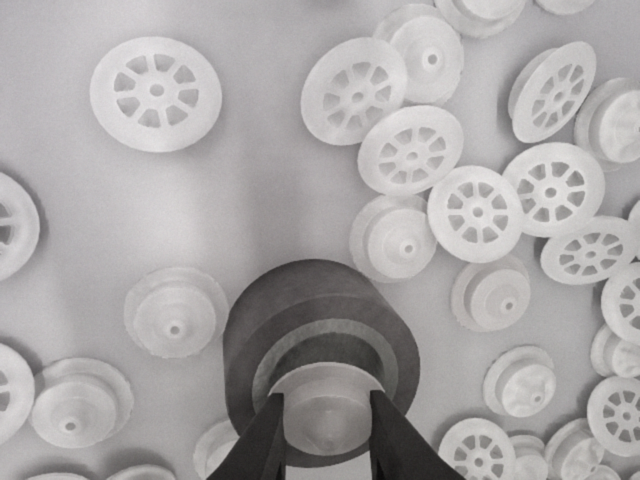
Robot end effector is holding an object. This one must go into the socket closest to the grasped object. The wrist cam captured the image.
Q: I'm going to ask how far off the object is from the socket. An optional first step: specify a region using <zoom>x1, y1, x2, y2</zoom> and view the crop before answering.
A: <zoom>200, 230, 450, 480</zoom>
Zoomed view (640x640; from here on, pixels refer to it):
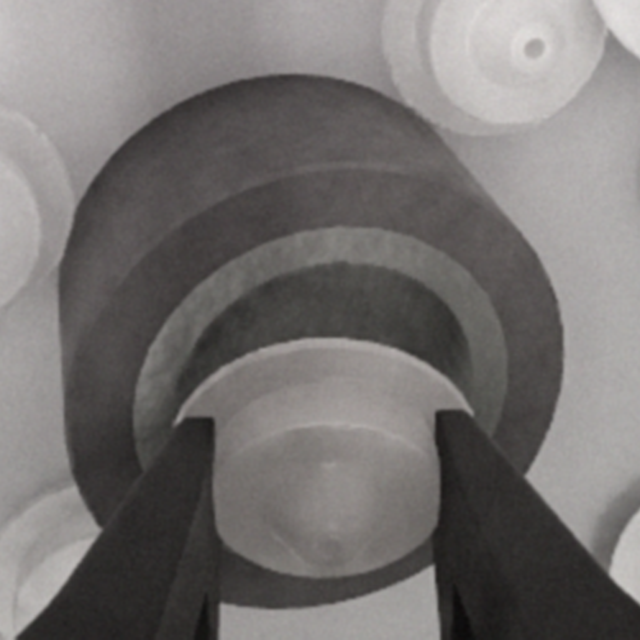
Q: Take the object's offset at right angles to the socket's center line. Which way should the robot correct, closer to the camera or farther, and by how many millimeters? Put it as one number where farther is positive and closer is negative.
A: +2 mm
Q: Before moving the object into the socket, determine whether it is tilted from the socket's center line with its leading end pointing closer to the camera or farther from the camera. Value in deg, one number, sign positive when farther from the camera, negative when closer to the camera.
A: -10
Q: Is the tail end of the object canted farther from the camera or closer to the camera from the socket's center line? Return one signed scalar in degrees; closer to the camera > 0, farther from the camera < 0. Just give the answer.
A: -10
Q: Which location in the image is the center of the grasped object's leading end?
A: (324, 439)
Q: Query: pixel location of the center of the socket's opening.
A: (326, 401)
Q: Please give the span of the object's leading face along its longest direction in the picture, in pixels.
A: 304
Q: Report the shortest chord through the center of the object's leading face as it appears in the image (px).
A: 205
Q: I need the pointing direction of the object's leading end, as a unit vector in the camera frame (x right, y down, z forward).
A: [-0.02, -0.52, 0.85]
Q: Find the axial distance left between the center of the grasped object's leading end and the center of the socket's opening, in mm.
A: 8
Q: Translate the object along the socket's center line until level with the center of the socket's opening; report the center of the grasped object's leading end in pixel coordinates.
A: (305, 390)
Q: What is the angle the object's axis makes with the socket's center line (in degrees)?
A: 18
